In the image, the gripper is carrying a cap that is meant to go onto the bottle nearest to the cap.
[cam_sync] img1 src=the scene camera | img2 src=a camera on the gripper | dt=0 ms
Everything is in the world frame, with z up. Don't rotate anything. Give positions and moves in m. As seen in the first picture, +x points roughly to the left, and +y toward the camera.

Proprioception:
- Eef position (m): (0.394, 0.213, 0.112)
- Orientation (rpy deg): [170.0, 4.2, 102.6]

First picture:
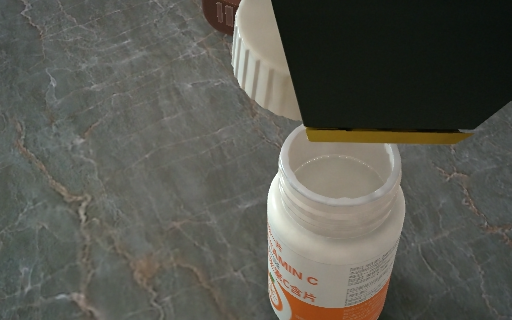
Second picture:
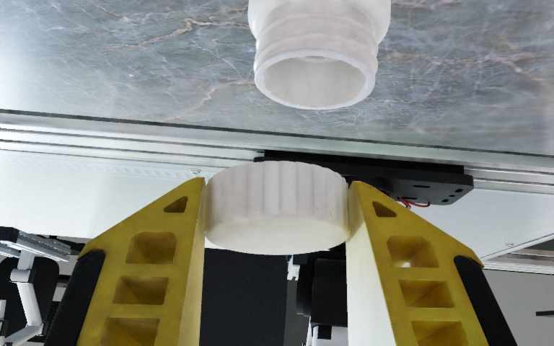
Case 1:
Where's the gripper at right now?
(0.394, 0.213, 0.112)
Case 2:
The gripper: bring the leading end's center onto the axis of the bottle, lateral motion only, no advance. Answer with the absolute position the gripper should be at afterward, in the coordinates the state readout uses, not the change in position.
(0.383, 0.219, 0.112)
